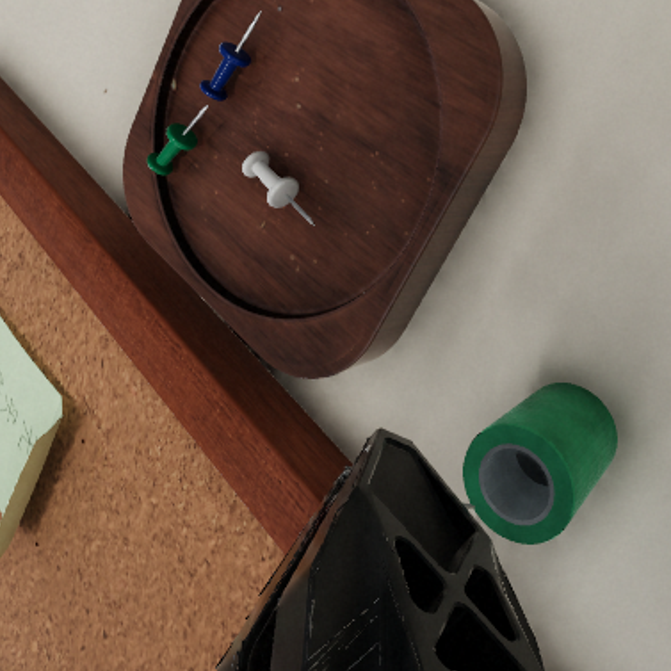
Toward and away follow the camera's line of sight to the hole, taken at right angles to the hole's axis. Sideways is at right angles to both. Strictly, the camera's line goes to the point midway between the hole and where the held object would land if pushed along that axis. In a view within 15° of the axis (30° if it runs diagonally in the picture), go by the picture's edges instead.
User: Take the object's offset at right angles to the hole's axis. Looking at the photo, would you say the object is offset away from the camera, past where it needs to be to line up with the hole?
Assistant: Yes
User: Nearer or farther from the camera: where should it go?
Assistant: nearer
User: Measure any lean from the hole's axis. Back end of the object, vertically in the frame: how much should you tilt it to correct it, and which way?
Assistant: 28°, down
